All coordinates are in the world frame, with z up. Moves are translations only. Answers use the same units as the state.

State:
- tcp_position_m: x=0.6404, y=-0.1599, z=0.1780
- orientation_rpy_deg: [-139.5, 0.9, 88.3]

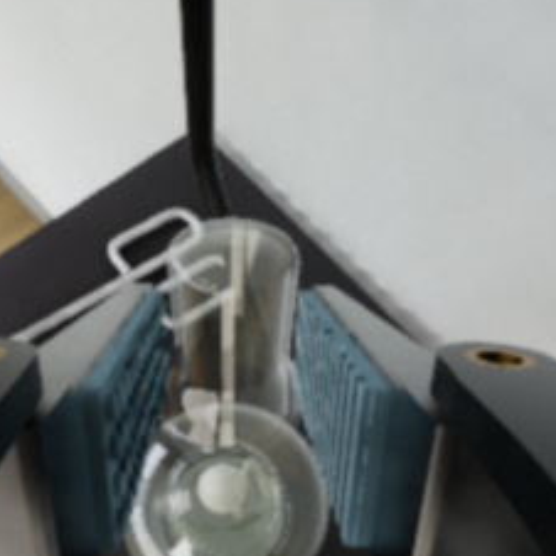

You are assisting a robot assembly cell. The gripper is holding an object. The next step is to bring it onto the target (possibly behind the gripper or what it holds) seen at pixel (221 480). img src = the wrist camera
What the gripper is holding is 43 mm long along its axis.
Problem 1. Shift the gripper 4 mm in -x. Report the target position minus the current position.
x=-0.0040, y=0.0000, z=0.0000
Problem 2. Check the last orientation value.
[-139.5, 0.9, 88.3]
